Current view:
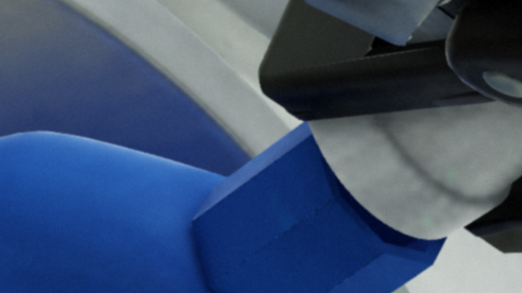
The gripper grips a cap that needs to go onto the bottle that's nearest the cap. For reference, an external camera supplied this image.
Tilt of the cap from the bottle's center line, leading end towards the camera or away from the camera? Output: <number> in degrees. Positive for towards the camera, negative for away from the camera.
-1
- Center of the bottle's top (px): (384, 181)
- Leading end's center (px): (385, 132)
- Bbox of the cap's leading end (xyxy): [297, 27, 470, 241]
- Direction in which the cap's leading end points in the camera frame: [-0.72, 0.47, 0.52]
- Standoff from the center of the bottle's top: 3 mm
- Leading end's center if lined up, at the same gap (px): (402, 168)
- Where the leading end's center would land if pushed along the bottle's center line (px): (367, 145)
